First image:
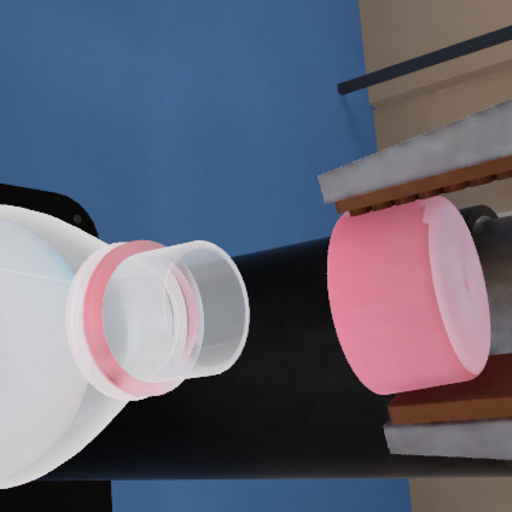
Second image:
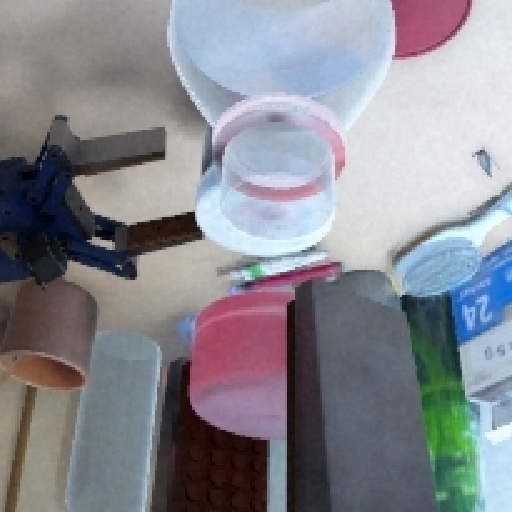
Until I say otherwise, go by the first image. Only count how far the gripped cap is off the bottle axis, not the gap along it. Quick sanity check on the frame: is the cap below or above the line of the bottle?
Below

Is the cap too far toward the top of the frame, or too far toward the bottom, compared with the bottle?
Too far toward the bottom

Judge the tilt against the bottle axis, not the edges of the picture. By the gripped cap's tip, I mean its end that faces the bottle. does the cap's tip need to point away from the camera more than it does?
yes

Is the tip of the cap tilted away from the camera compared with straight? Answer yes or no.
no

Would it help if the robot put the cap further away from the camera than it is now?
No

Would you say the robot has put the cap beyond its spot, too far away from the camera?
Yes
